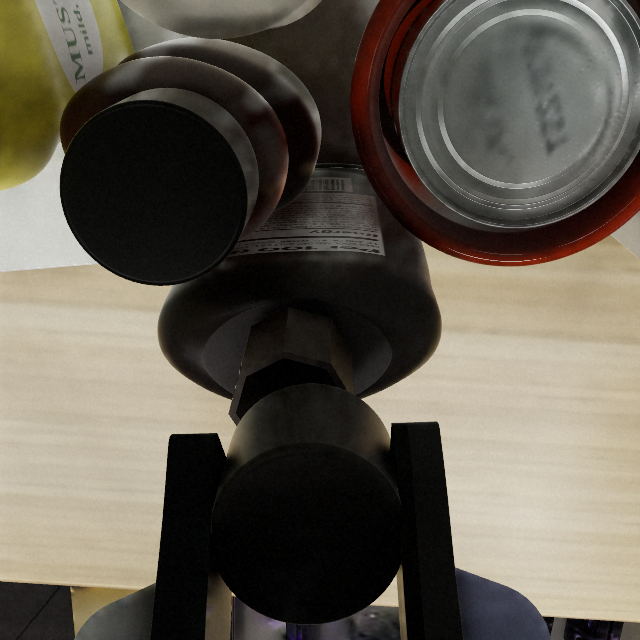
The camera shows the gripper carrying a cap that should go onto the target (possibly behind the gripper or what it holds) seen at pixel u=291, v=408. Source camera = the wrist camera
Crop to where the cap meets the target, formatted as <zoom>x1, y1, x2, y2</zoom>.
<zoom>80, 260, 460, 640</zoom>
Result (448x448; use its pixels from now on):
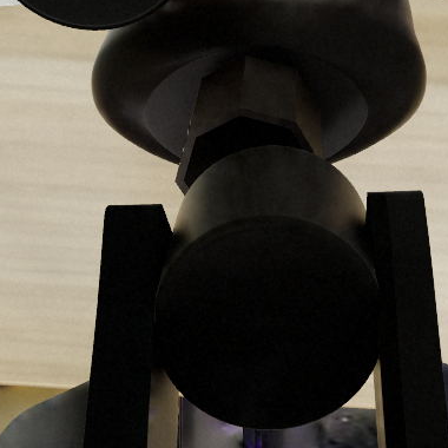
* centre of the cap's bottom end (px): (272, 239)
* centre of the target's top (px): (249, 174)
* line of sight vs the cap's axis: 23.9°
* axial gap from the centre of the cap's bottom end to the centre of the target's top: 16.4 mm
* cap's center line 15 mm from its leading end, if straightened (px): (269, 299)
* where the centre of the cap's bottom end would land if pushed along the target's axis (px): (274, 186)
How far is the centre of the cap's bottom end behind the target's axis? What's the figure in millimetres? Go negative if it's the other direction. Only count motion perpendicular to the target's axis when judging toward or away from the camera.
1.8
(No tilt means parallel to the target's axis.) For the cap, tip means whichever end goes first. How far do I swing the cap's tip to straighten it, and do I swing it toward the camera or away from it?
9.0°, toward the camera
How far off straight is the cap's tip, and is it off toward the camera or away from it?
9.0°, away from the camera
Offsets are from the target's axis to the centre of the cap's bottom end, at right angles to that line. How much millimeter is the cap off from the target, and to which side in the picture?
4.5 mm to the right
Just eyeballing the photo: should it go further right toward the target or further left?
It should go further left.
